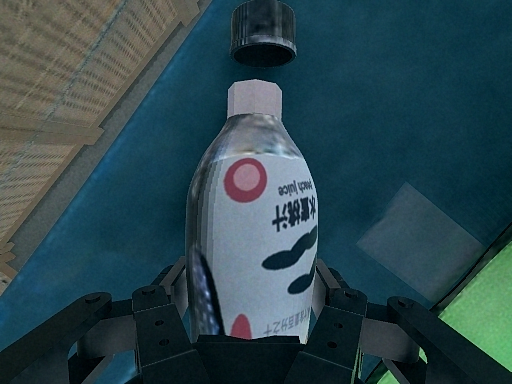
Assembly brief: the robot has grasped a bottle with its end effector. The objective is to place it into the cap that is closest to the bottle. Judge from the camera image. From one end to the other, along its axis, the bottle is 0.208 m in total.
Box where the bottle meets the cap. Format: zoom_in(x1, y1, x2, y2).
zoom_in(130, 10, 420, 300)
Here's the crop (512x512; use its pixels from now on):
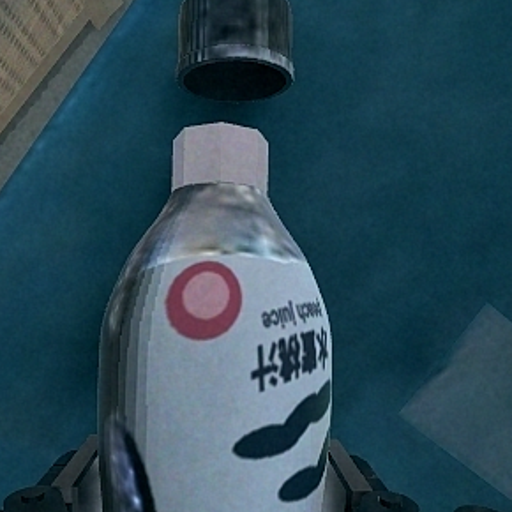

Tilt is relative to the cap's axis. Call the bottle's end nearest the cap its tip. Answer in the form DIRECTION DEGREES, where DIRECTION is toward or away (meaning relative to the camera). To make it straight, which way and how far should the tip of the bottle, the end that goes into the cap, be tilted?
toward 5

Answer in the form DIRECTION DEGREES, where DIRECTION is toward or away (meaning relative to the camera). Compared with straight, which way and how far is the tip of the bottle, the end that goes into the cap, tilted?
away 5

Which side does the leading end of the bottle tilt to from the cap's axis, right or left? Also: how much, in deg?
Right, 1 degree

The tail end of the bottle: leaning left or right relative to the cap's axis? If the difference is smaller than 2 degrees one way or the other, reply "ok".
ok

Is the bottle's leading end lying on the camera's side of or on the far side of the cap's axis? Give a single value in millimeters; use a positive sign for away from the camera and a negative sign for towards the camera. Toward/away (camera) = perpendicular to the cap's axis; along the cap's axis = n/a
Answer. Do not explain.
+2

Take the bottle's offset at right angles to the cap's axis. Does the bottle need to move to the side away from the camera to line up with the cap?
No
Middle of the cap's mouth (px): (234, 83)
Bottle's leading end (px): (220, 141)
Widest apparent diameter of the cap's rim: 103 px
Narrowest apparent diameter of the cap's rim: 41 px
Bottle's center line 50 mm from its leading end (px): (217, 311)
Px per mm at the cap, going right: 3.5
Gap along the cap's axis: 16 mm
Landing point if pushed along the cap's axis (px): (221, 85)
